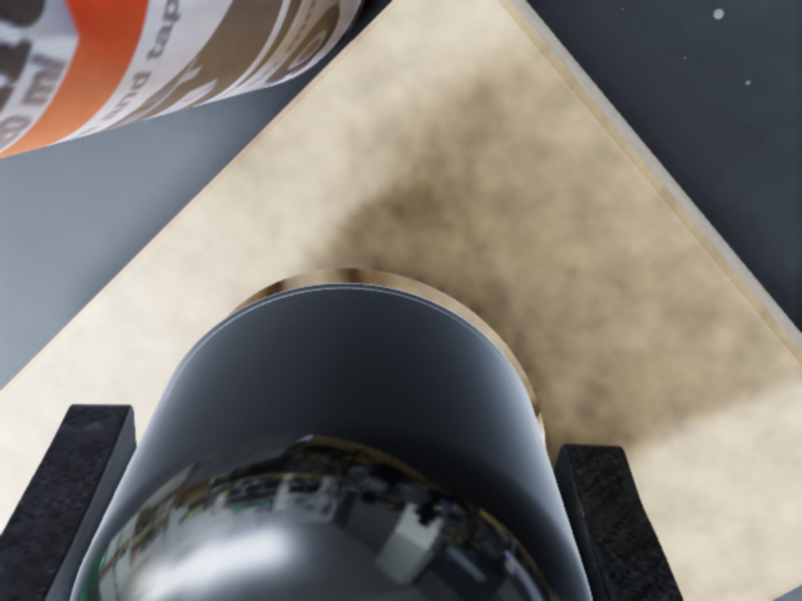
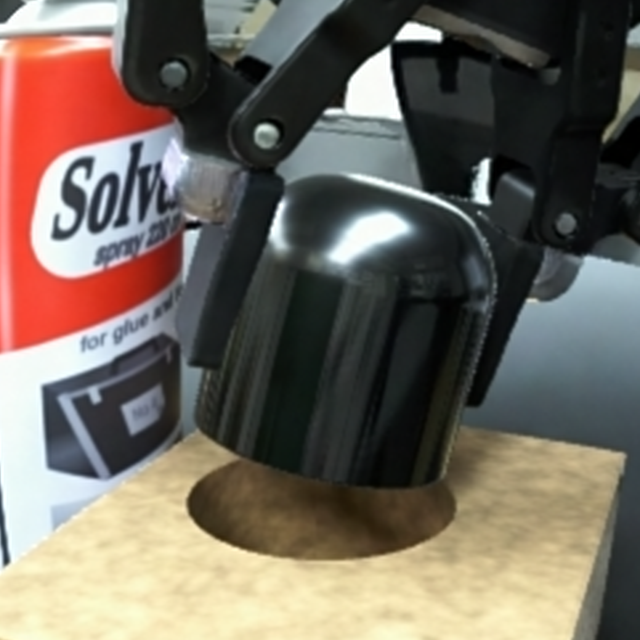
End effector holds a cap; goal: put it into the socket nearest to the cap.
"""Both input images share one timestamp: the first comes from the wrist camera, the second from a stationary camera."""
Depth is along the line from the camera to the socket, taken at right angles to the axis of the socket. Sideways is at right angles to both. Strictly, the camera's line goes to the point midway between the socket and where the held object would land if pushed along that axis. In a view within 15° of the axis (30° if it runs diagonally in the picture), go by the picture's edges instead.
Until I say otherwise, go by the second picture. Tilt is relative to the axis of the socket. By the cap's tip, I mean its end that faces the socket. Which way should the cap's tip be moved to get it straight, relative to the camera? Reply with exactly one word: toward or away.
away
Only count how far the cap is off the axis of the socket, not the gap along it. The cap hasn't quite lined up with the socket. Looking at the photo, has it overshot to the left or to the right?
It has overshot to the left.
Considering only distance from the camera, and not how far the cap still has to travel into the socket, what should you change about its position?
Move it closer to the camera
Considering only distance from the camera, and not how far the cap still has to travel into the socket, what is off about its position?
It is too far from the camera
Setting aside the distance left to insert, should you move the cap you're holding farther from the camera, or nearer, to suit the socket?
Nearer
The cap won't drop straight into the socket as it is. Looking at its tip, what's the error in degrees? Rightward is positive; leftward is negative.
-11°
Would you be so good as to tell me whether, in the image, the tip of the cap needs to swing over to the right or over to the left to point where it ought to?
It needs to swing 11° over to the right.
